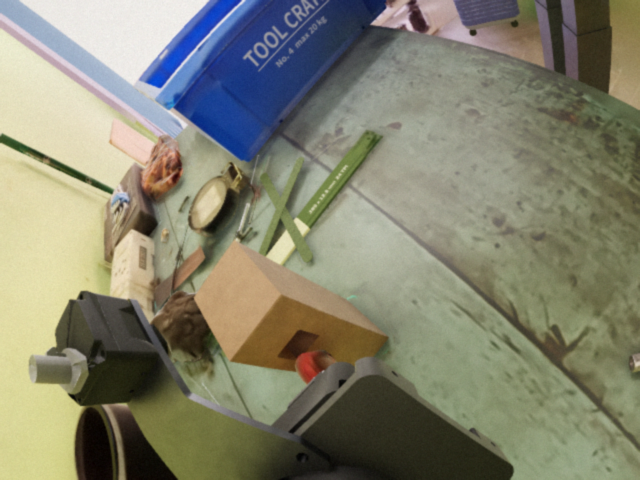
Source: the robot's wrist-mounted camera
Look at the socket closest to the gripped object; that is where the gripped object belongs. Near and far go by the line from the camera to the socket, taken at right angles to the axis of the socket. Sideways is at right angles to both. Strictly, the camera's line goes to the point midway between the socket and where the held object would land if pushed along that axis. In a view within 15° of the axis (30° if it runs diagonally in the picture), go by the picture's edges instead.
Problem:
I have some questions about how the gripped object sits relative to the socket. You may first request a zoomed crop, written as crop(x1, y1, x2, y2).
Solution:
crop(250, 310, 350, 410)
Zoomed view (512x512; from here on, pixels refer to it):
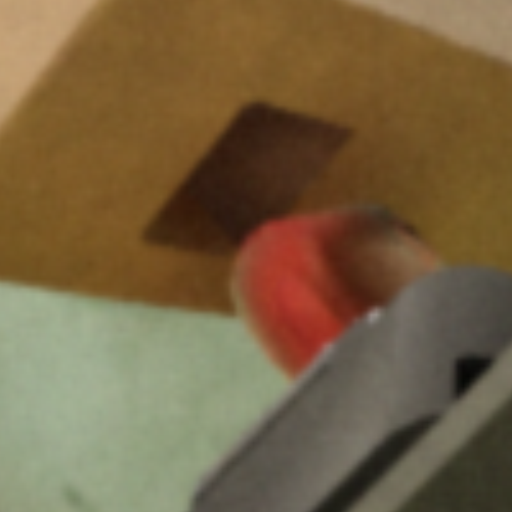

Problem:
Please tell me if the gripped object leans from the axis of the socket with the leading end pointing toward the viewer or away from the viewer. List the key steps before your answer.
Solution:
Leading end at (284, 232)
10 mm back along its center line: (337, 292)
If it were straight, that would be at (333, 289)
The difference has a component of 5.8 px away from the viewer
At about 3.85 px/mm, that's 5.8 / 3.85 = 1.5 mm
Its back end leans asin(1.5 / 10) = 9° that way, so its leading end points toward the viewer
Answer: Toward

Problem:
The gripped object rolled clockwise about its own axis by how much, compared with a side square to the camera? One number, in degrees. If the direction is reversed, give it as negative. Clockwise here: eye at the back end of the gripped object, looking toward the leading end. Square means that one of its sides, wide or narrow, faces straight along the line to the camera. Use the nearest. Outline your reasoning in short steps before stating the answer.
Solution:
Across its leading end, its midline runs from (264, 260) to (305, 204)
Square to the camera, that would run from (253, 258) to (316, 206)
So it's rolled about 34° anticlockwise
Answer: -34

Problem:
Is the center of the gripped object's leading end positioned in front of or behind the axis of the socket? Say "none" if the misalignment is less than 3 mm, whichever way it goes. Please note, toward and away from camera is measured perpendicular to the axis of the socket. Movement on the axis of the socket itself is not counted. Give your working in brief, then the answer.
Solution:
Leading end at (284, 232), socket at (248, 184)
Gap along the axis ≈ 4.4 mm
Pushed straight in, it lands at (264, 208)
Its miss has a component of 27.8 px away from the viewer
Scale that way ≈ 4.31 px/mm
Offset = 27.8 / 4.31 = 6.5 mm
Answer: Behind

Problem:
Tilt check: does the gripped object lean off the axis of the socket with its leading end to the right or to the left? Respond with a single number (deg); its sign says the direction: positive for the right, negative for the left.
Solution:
-1

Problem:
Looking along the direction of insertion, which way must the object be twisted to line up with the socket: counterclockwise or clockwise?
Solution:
clockwise

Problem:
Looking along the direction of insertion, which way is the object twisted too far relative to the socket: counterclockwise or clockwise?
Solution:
counterclockwise

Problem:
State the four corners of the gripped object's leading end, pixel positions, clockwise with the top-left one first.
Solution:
(261, 213), (347, 195), (306, 250), (219, 270)

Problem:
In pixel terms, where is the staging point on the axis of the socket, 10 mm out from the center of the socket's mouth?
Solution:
(296, 241)

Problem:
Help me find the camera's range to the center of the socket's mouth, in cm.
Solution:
20.3 cm

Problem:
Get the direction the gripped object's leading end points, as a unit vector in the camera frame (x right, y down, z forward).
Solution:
[-0.63, -0.55, 0.55]
